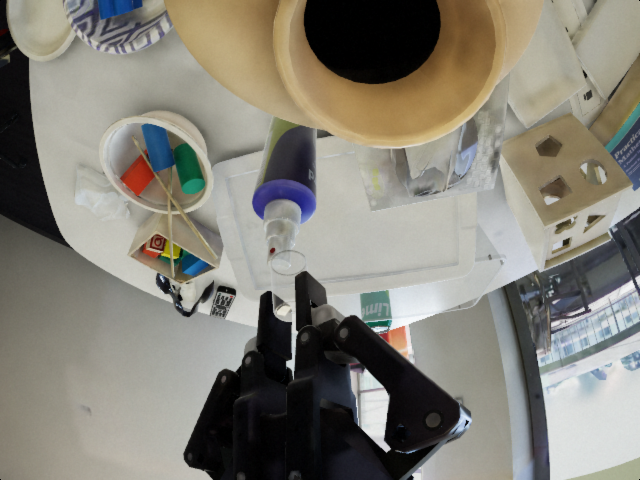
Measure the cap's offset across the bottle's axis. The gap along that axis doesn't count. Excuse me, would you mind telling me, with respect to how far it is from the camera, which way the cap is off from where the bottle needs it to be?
Too near the camera
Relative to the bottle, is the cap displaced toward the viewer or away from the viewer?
Toward the viewer
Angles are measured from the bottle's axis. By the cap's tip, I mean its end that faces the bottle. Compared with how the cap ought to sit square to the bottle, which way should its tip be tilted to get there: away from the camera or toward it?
Toward it
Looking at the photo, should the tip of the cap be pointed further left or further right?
It should be pointed further right.
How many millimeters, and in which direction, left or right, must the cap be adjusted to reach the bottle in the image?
6 mm, left
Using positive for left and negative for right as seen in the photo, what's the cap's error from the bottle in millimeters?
-6 mm
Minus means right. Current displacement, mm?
-6 mm
